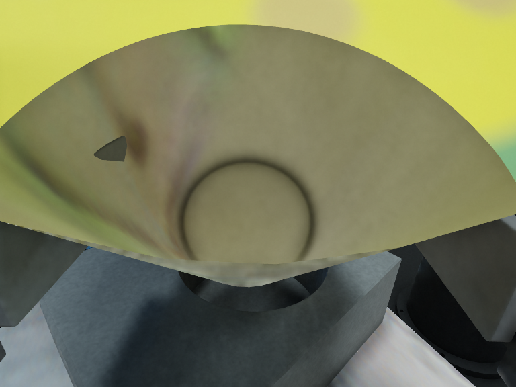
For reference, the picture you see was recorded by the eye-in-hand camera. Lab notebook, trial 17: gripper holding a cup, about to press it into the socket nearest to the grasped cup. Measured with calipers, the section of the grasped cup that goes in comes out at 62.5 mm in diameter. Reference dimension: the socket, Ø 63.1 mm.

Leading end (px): (247, 217)
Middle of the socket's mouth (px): (253, 252)
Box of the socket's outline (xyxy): [176, 214, 328, 311]
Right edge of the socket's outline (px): (327, 254)
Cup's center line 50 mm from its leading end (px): (248, 148)
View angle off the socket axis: 52°
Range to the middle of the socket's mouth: 13.5 cm
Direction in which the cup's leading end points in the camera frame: [-0.04, 0.42, 0.91]
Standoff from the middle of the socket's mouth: 17.2 mm
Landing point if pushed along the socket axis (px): (246, 251)

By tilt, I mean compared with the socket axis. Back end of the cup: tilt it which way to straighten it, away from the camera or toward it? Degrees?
Away from the camera, 38°
